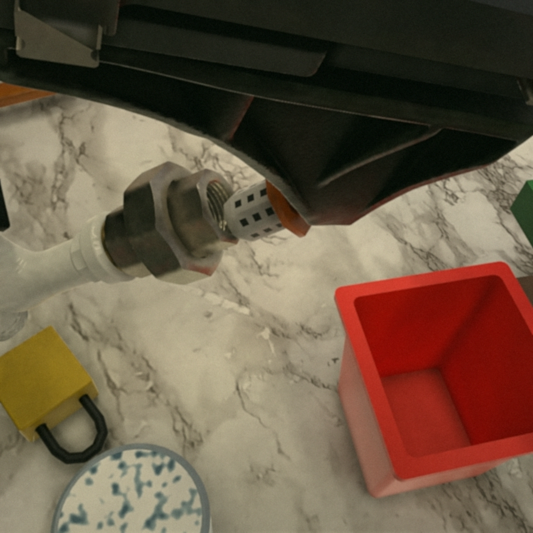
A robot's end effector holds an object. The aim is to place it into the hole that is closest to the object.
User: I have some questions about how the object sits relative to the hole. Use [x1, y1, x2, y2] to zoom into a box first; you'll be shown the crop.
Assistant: [190, 160, 320, 290]
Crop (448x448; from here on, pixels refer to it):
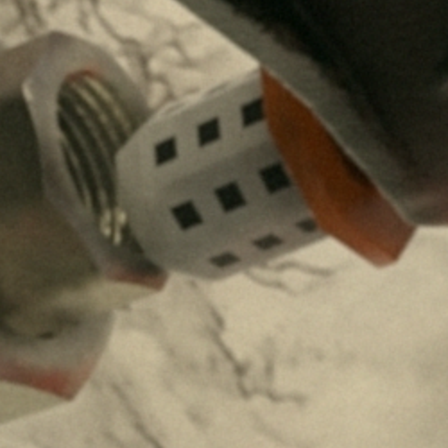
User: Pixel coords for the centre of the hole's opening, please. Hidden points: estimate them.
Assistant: [116, 159]
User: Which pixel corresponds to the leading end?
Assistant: [158, 208]
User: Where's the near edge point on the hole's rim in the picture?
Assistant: [72, 174]
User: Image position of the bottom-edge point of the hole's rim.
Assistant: [151, 250]
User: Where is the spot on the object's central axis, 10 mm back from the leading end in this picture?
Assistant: [240, 173]
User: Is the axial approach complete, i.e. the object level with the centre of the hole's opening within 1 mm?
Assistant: yes
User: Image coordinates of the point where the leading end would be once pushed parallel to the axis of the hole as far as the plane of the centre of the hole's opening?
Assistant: [154, 210]
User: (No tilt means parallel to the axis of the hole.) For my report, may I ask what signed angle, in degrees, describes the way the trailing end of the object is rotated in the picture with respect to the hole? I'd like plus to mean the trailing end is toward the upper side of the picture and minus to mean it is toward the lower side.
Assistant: +3°
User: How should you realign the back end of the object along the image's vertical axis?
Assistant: Tilt it down
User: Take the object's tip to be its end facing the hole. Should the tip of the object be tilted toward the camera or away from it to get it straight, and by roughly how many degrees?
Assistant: Toward the camera, 2°
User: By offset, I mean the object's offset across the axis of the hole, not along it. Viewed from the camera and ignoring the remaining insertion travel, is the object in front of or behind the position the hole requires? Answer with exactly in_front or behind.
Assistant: behind
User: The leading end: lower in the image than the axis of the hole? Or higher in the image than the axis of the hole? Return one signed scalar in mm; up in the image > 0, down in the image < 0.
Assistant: -6.0
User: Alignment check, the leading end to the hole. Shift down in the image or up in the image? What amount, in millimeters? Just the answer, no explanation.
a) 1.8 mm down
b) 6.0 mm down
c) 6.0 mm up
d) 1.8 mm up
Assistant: c
